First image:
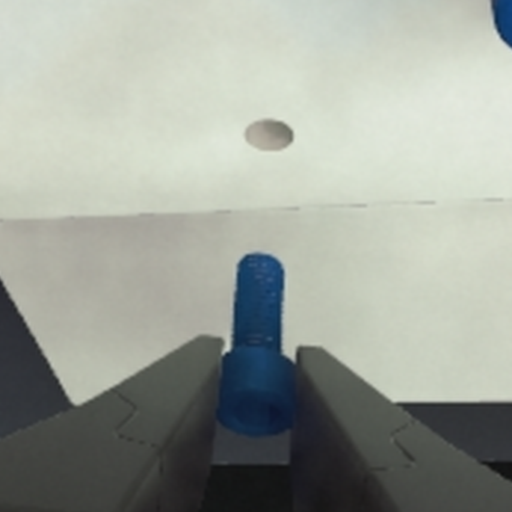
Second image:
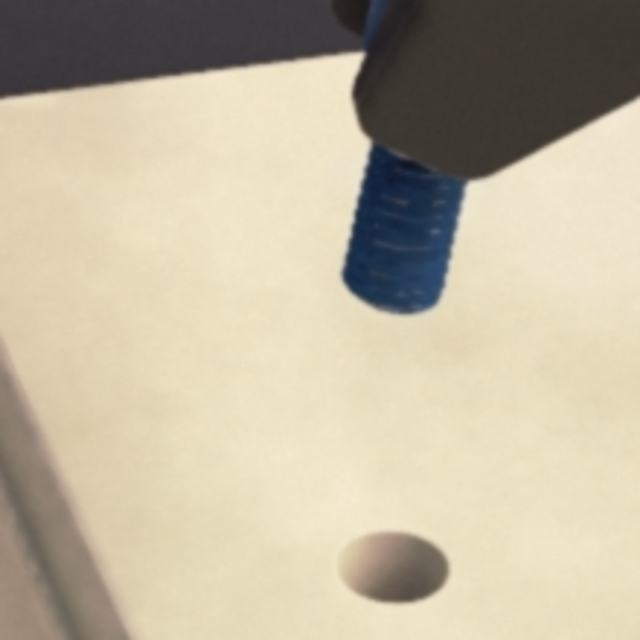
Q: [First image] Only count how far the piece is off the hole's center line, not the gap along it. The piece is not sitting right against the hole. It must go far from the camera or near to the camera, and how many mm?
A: Near to the camera, by 1.8 mm.
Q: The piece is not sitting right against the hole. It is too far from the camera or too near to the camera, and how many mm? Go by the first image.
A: Too far from the camera, by 1.8 mm.
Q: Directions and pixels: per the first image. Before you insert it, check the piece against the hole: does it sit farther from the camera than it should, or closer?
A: Farther
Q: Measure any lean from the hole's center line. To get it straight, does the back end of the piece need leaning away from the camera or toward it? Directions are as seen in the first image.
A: Away from the camera
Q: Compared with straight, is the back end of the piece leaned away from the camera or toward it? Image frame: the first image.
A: Toward the camera
